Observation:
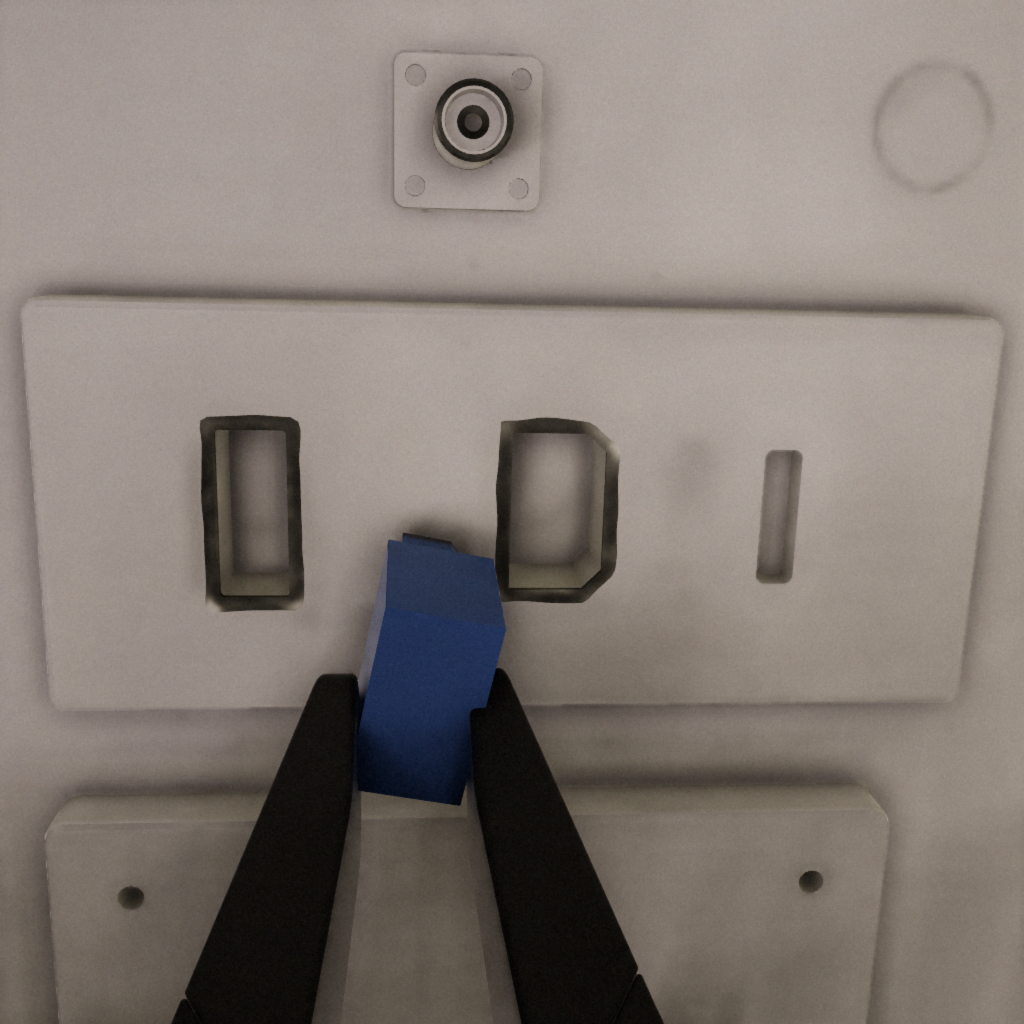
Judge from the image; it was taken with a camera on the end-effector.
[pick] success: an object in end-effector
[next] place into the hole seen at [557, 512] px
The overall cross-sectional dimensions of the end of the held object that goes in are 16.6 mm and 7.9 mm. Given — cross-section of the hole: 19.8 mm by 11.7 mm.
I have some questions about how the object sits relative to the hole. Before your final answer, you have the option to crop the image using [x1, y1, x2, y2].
[140, 320, 670, 850]
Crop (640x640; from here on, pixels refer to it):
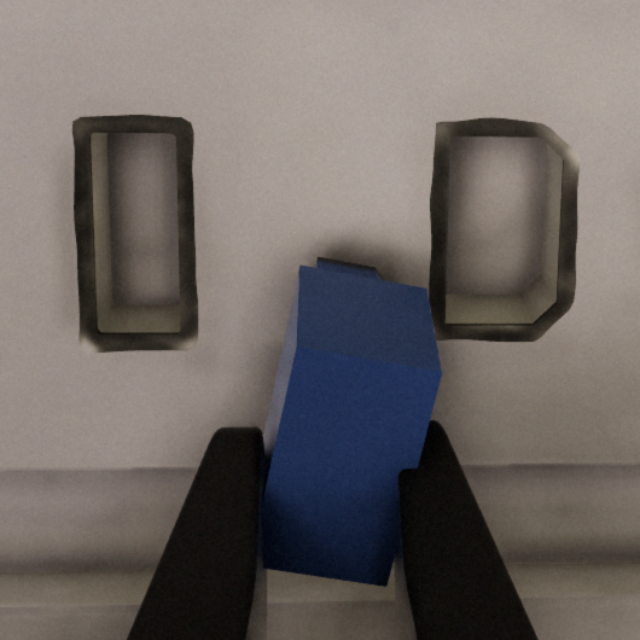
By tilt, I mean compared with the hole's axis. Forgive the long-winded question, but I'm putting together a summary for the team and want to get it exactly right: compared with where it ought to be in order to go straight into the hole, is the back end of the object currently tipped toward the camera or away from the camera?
Away
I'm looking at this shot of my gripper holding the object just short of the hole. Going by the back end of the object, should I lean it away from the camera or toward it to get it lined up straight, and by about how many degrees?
Toward the camera, 7°
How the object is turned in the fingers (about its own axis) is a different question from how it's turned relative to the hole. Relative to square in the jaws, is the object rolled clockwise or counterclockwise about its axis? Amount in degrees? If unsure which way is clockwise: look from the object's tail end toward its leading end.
12° clockwise
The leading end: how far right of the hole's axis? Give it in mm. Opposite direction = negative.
-18.6
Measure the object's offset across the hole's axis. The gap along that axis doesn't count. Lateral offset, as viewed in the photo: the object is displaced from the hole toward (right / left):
Left
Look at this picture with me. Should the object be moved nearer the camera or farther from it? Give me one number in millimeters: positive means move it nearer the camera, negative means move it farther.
+6.3 mm
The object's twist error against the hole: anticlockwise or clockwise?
The twist error is clockwise.
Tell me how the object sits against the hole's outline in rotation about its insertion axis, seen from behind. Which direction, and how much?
Clockwise, 11 degrees
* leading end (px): (339, 338)
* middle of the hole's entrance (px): (504, 232)
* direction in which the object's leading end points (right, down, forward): [-0.09, -0.35, 0.93]
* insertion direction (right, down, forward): [-0.08, -0.24, 0.97]
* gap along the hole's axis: 1.7 mm
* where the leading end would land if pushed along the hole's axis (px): (339, 333)
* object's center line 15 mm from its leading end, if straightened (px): (340, 390)
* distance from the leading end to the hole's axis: 19.7 mm
